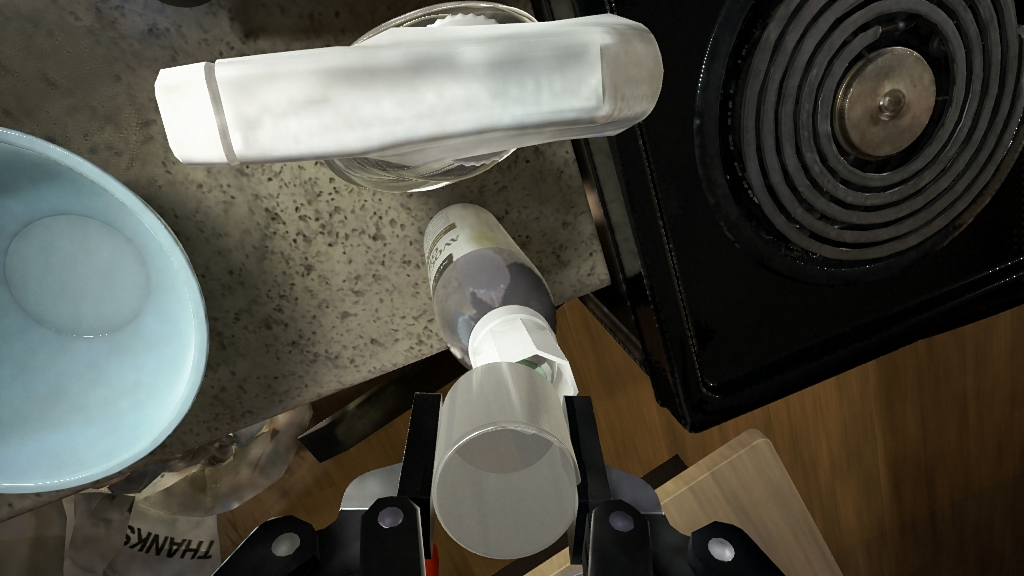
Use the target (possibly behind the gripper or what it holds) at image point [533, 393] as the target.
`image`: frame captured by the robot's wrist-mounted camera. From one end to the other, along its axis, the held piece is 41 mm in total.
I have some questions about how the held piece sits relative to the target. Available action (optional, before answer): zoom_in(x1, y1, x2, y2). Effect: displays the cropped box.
zoom_in(320, 290, 590, 560)
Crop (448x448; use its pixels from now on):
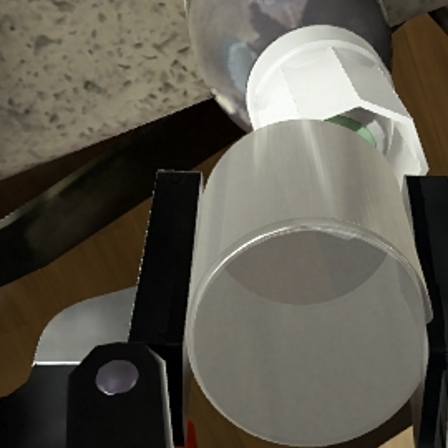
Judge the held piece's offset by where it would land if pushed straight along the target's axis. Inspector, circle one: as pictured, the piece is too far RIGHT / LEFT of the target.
Left
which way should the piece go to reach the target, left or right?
right
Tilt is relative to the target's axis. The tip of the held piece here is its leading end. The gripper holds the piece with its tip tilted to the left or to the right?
The tip is tilted to the right.
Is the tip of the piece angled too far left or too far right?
Too far right
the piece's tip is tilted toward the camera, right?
no
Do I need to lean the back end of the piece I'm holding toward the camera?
No.
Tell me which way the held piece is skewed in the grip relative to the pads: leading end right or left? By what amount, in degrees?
right, 0.2 deg
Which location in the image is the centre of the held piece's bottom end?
[302, 216]
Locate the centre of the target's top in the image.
[353, 171]
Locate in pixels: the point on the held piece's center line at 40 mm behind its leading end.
[309, 335]
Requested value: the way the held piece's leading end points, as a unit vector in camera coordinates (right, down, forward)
[-0.04, -0.18, 0.98]
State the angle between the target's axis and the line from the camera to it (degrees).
31.1 deg
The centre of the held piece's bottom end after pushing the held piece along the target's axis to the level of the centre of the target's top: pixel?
[290, 178]
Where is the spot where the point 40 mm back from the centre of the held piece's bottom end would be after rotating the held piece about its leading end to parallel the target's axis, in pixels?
[351, 368]
